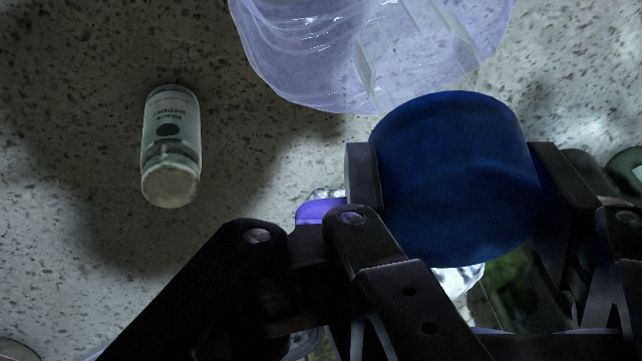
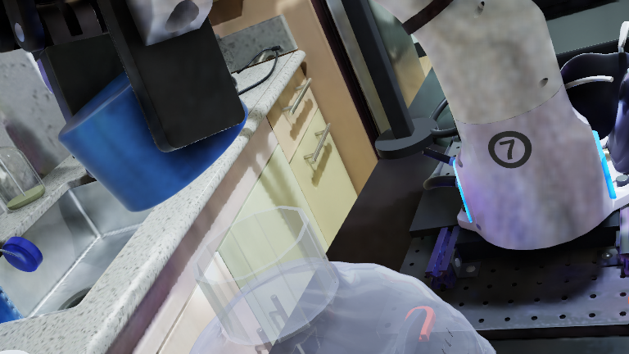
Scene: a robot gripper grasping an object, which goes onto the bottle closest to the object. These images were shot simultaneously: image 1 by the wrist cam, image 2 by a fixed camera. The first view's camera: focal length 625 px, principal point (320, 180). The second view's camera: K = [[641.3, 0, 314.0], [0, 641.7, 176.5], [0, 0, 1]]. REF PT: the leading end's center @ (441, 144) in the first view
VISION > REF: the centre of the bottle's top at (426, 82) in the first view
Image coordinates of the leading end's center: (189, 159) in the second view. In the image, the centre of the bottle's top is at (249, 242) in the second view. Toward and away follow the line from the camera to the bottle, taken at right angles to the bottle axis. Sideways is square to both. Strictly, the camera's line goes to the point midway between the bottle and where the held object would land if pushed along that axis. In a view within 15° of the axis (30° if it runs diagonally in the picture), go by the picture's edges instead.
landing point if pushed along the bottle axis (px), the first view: (411, 88)
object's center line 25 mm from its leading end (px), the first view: (457, 220)
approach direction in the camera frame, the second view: [0.39, 0.84, 0.39]
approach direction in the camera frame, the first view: [-0.17, -0.64, 0.75]
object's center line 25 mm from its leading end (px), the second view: (124, 87)
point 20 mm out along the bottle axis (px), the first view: (447, 119)
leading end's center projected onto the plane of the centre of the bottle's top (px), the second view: (236, 244)
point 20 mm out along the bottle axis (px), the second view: (217, 183)

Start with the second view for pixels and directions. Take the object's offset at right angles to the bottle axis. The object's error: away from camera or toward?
Away from the camera.

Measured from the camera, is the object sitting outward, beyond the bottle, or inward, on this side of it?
Outward

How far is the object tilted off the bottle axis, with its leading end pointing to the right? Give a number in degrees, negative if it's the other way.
13

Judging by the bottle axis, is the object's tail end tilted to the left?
yes

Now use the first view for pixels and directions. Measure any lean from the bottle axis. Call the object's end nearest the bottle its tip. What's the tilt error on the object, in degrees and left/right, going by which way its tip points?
12° right

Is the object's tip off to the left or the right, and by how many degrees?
The right, 12°
